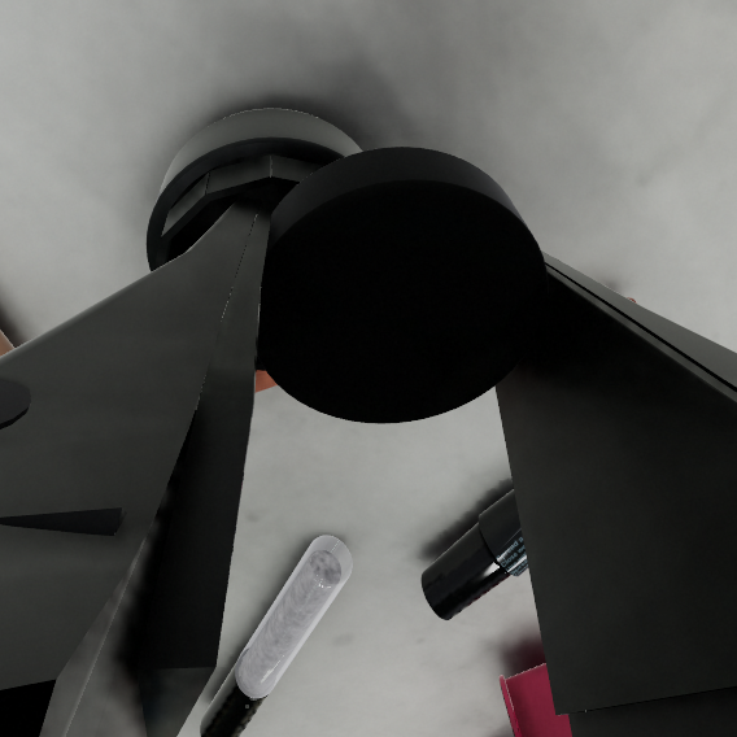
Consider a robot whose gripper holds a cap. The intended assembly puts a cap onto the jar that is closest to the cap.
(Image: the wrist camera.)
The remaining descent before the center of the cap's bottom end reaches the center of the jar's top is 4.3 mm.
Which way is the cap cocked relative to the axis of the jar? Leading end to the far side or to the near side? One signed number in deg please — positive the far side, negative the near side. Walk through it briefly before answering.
If it were straight, the cap would be seen about 36° from end-on
It's seen about 36° from end-on
Its tail end leans 36 - 36 = 0°
So: 0
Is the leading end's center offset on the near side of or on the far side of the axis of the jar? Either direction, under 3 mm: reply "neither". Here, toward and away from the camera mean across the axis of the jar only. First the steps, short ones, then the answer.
Leading end at (393, 269), jar at (275, 282)
Gap along the axis ≈ 4.3 mm
Pushed straight on, it lands at (389, 255)
Its miss has a component of 5.2 px to the near side
Scale that way ≈ 4.62 px/mm
Offset = 5.2 / 4.62 = 1.1 mm
So: neither
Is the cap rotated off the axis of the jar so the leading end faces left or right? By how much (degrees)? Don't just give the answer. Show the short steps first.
Leading end at (393, 269)
10 mm back along its center line: (401, 305)
If it were straight, that would be at (405, 304)
The difference has a component of 3.9 px left
At about 6.2 px/mm, that's 3.9 / 6.2 = 0.6 mm
Its tail end leans asin(0.6 / 10) = 3° that way, so its leading end points right
So: 3° right
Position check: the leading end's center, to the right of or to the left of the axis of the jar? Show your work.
Leading end at (393, 269), jar at (275, 282)
Gap along the axis ≈ 4.3 mm
Pushed straight on, it lands at (389, 255)
Its miss has a component of 116.4 px right
Scale that way ≈ 5.62 px/mm
Offset = 116.4 / 5.62 = 20.7 mm
So: right
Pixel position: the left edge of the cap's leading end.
(257, 290)
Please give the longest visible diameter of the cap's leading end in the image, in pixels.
272
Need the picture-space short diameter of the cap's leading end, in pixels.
221
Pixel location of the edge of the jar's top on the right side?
(389, 261)
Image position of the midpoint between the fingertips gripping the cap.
(396, 214)
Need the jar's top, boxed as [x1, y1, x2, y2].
[153, 178, 388, 370]
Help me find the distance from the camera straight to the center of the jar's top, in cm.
10.8 cm
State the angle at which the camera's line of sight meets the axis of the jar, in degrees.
35
